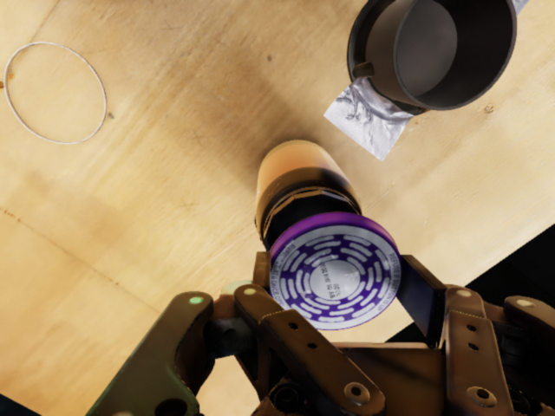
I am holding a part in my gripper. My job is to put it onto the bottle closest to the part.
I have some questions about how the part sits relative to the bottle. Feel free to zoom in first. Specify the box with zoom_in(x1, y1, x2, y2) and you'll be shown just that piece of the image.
zoom_in(180, 120, 430, 370)
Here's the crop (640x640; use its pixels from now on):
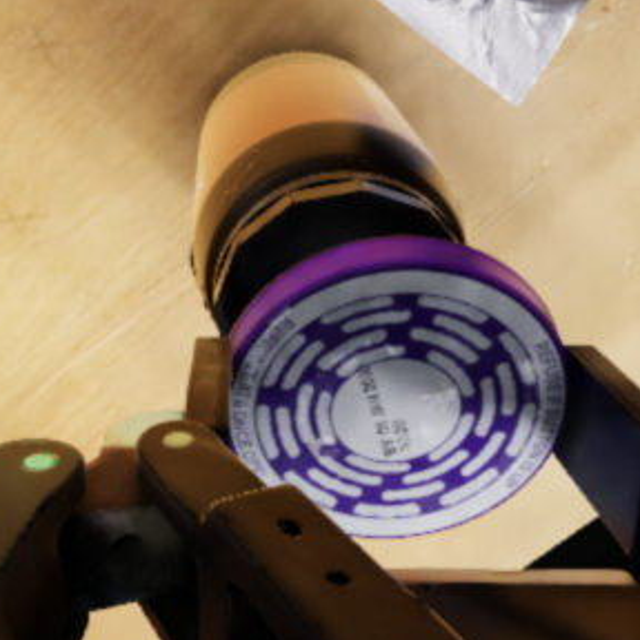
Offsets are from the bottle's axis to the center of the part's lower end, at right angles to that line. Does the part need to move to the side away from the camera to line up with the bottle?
No
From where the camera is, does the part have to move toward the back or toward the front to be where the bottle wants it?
front
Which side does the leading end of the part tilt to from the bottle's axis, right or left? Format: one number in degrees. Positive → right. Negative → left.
3.0
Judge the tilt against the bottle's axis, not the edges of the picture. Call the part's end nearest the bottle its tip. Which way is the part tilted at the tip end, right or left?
Right
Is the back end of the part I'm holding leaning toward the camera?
No.
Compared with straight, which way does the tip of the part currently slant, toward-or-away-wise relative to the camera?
Toward the camera
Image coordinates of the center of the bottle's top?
[347, 314]
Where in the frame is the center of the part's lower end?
[388, 384]
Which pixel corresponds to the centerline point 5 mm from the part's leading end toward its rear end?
[392, 400]
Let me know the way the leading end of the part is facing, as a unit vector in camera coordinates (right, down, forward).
[-0.01, -0.45, 0.89]
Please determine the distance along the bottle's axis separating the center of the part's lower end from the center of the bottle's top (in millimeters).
26.4
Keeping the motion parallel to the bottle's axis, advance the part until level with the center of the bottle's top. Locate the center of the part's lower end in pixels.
[366, 319]
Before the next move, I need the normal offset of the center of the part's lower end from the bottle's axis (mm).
4.6
